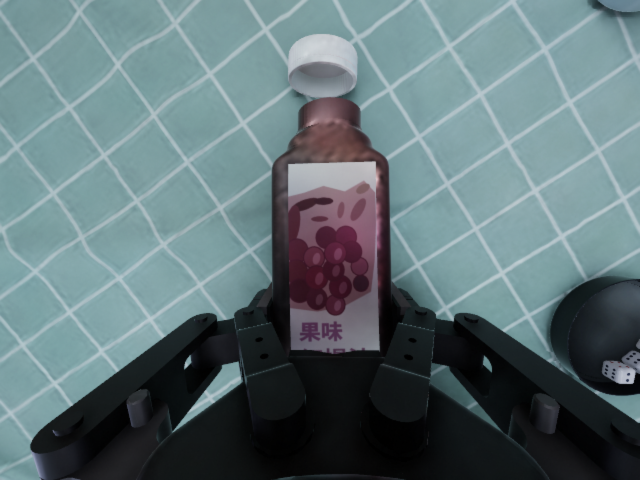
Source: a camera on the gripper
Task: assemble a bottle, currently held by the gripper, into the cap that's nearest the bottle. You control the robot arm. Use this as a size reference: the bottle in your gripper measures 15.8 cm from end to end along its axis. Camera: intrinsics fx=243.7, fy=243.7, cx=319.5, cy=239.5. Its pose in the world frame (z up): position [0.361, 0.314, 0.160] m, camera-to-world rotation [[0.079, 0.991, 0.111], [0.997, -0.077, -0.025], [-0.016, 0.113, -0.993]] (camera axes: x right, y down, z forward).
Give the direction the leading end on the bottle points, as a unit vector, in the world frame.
[-0.99, 0.06, -0.15]

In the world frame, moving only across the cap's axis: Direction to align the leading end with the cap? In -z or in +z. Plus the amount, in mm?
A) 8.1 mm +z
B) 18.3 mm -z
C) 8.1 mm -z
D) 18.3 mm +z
C

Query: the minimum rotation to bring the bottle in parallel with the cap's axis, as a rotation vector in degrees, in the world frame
[1, 9, -3]

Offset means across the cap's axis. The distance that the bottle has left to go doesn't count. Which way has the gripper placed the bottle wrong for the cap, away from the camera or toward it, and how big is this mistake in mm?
Toward the camera, 8.1 mm.

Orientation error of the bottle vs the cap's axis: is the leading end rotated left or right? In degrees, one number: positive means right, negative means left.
-3

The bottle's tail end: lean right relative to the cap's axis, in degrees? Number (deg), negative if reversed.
3

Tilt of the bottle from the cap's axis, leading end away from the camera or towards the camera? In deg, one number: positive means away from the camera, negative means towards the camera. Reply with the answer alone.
9

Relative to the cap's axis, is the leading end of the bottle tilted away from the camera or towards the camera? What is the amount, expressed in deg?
9° away
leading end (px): (329, 116)
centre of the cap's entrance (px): (322, 82)
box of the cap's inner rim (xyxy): [291, 63, 353, 96]
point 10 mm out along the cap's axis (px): (321, 100)
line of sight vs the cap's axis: 64°
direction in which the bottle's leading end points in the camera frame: [-0.02, -1.00, 0.04]
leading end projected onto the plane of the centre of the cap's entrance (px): (330, 74)
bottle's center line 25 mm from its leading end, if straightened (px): (327, 161)
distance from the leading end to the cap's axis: 9.3 mm
